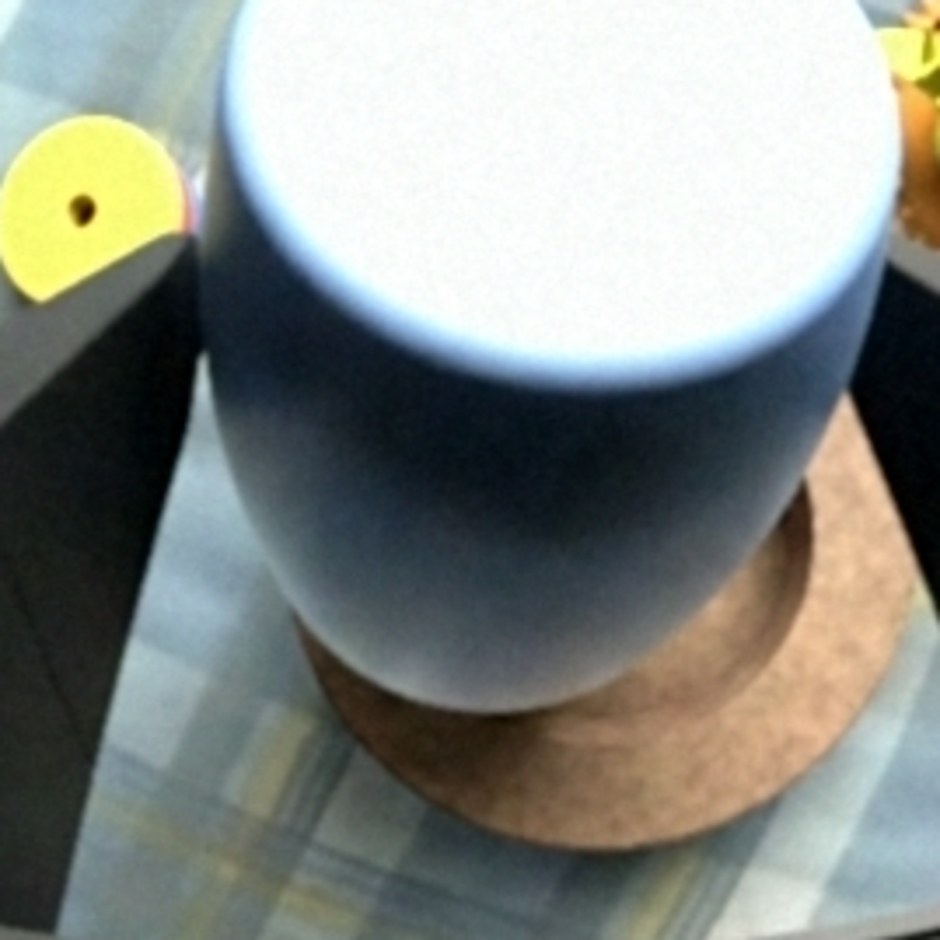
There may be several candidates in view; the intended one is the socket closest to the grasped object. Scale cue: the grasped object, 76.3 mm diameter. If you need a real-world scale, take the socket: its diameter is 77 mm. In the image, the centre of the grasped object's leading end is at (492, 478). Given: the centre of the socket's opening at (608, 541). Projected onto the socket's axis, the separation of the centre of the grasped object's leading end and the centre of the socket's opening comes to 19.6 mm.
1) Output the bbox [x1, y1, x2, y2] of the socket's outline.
[397, 332, 814, 745]
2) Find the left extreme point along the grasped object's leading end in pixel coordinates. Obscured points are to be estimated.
(260, 469)
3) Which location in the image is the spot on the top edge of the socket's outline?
(604, 332)
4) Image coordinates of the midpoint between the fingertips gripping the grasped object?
(506, 272)
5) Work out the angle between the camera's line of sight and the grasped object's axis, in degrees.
17°
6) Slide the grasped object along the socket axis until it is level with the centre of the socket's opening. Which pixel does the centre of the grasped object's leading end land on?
(497, 478)
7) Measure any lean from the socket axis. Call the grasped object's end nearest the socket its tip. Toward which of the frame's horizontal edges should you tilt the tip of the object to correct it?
Toward the top edge
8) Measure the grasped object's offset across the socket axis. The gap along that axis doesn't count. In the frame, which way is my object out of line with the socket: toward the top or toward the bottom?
top
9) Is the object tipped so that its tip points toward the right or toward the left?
Its tip points toward the left.
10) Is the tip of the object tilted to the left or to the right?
The tip is tilted to the left.
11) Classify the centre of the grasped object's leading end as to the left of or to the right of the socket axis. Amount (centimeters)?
Left, 2.0 cm
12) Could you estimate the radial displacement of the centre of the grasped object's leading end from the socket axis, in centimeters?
2.3 cm
